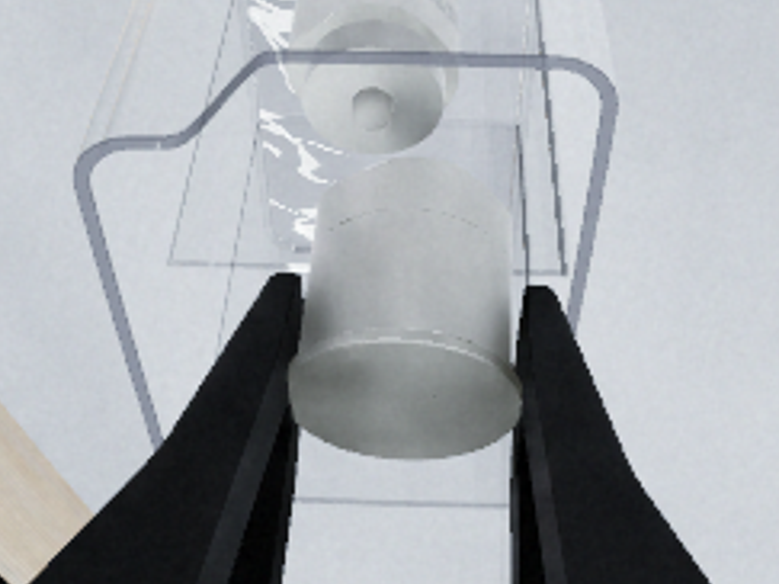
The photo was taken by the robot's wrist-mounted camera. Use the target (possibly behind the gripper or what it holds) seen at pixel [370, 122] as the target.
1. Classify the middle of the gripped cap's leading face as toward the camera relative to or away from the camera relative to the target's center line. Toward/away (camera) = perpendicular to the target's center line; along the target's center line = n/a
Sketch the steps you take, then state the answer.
Leading end at x=413, y=221, target at x=370, y=122
Gap along the axis ≈ 15.5 mm
Pushed straight on, it lands at x=416, y=137
Its miss has a component of 12.1 px away from the camera
Scale that way ≈ 5.58 px/mm
Offset = 12.1 / 5.58 = 2.2 mm
=> away
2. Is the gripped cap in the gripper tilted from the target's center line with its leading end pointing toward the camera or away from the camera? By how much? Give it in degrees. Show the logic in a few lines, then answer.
Leading end at x=413, y=221
20 mm back along its center line: x=404, y=359
If it were straight, that would be at x=408, y=351
The difference has a component of 8.1 px away from the camera
At about 5.26 px/mm, that's 8.1 / 5.26 = 1.5 mm
Its back end leans asin(1.5 / 20) = 4° that way, so its leading end points toward the camera
=> 4° toward
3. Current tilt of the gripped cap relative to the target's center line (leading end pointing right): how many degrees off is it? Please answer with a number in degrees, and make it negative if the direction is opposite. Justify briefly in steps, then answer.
Leading end at x=413, y=221
20 mm back along its center line: x=404, y=359
If it were straight, that would be at x=408, y=351
The difference has a component of 3.1 px left
At about 8.86 px/mm, that's 3.1 / 8.86 = 0.3 mm
Its back end leans asin(0.3 / 20) = 1° that way, so its leading end points right
=> +1
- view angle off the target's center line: 42°
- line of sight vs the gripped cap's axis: 51°
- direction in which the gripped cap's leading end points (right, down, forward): [0.07, -0.78, 0.63]
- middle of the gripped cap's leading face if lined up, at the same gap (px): x=364, y=206
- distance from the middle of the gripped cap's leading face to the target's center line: 6.6 mm
